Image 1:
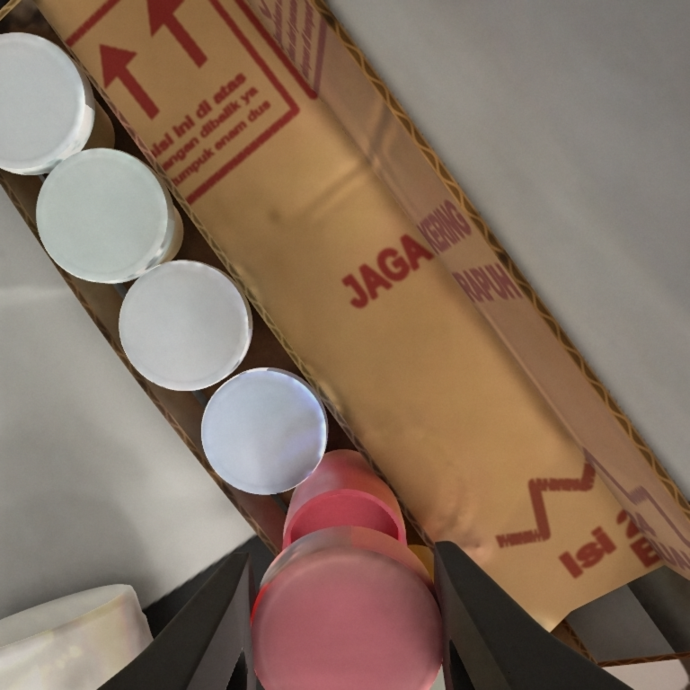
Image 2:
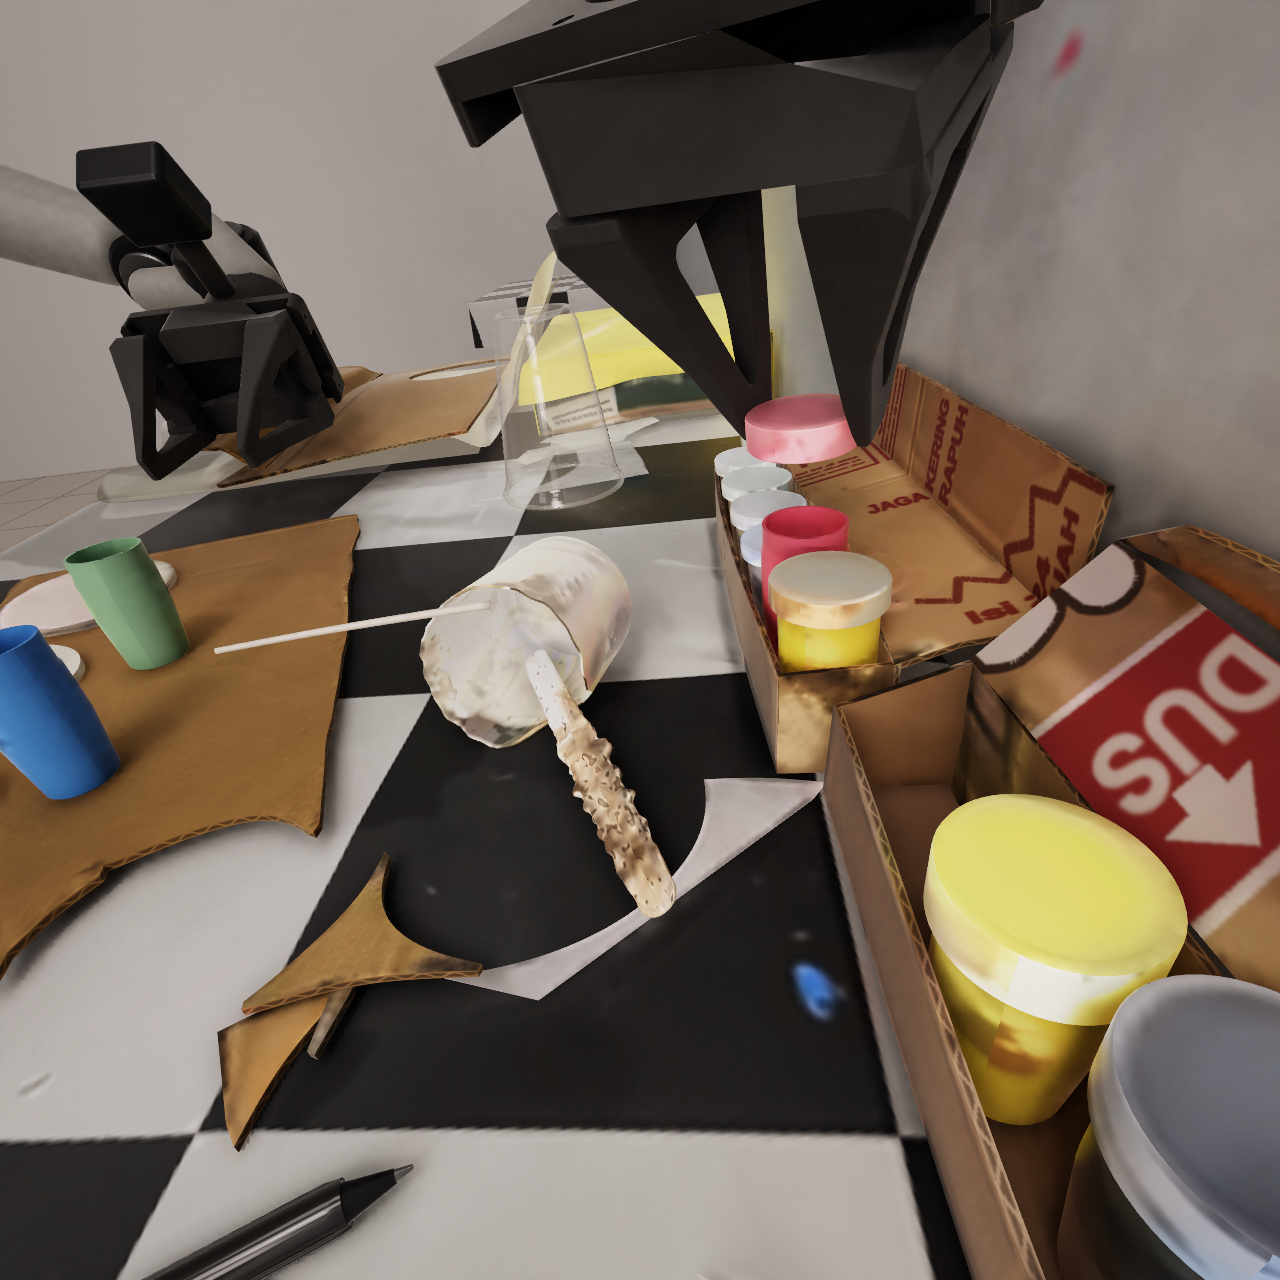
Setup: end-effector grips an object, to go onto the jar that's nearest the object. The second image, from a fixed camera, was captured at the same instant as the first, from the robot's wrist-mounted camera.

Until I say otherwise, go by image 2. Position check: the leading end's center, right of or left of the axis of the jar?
Left

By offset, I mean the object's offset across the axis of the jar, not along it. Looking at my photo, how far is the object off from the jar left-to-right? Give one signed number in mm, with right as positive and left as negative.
-0.9 mm

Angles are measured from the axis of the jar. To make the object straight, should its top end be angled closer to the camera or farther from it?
It should be angled farther from the camera.

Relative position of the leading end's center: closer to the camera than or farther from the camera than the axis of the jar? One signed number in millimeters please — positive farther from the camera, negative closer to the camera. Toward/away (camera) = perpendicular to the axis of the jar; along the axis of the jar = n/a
-2.1

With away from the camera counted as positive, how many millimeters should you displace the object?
2.1 mm

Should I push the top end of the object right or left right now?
Right

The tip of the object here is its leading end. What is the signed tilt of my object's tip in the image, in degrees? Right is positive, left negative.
2°
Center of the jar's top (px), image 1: (344, 550)
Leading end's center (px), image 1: (346, 613)
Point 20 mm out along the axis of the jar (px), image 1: (346, 590)
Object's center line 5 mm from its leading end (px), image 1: (347, 629)
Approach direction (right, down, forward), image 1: [-0.01, -0.05, 1.00]
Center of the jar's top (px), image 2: (804, 521)
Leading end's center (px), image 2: (802, 443)
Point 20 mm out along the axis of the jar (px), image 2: (805, 454)
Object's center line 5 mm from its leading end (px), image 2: (802, 424)
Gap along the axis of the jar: 23.9 mm
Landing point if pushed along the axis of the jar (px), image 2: (801, 524)
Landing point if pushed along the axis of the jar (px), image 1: (345, 562)
